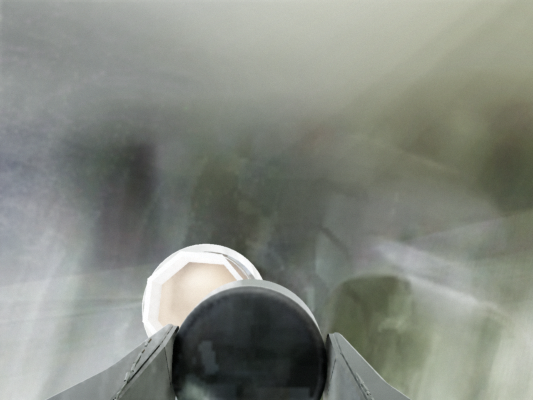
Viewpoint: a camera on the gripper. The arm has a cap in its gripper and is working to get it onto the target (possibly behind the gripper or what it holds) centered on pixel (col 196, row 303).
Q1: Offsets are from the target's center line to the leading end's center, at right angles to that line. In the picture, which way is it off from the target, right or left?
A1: right

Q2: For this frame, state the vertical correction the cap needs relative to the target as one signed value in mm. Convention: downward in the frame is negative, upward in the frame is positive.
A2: +12.3 mm

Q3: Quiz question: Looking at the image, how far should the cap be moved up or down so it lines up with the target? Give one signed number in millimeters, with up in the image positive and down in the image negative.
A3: +12.3 mm

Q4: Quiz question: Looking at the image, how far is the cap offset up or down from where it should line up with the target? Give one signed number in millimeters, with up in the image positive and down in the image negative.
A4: -12.3 mm

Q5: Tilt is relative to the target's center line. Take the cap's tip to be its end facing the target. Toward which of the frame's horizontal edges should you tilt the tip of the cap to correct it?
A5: Toward the bottom edge
